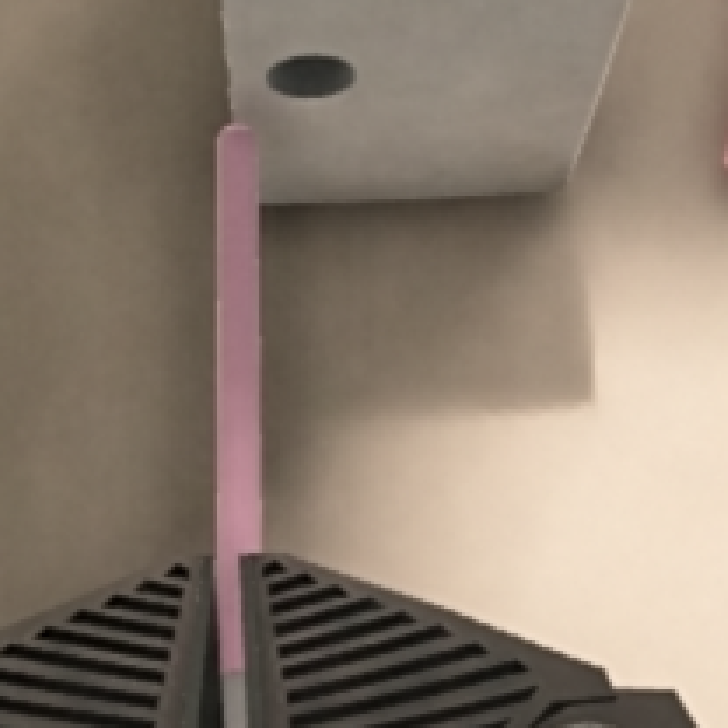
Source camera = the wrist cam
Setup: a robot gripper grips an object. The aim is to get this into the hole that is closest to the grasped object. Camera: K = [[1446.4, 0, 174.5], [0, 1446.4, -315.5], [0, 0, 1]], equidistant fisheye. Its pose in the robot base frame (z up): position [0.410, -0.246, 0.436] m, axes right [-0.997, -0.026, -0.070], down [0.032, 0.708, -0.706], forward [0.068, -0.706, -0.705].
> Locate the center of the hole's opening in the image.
[311, 76]
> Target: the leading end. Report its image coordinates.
[237, 129]
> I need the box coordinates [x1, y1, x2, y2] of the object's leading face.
[218, 121, 256, 138]
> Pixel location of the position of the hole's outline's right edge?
[356, 75]
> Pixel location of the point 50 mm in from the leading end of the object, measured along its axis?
[239, 558]
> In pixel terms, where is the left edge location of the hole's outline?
[265, 77]
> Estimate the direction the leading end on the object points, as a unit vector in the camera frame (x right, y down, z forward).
[0.02, -0.72, 0.70]
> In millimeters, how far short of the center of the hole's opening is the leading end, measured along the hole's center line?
2.4 mm
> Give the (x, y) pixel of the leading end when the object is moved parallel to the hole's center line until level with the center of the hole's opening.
[237, 112]
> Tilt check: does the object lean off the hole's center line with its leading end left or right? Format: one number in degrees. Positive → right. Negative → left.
0
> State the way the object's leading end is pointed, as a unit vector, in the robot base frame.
[0.01, -1.00, 0.01]
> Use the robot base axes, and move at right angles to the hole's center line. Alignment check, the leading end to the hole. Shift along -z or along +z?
+z
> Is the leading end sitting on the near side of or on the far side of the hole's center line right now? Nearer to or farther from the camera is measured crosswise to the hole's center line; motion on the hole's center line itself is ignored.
Far side
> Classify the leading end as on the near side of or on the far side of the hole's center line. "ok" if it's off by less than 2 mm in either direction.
Far side
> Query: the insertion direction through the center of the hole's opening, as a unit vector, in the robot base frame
[0.00, -1.00, 0.00]
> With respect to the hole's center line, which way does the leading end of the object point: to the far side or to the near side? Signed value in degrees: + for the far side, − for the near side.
-1
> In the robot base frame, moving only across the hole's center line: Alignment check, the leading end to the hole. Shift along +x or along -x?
-x
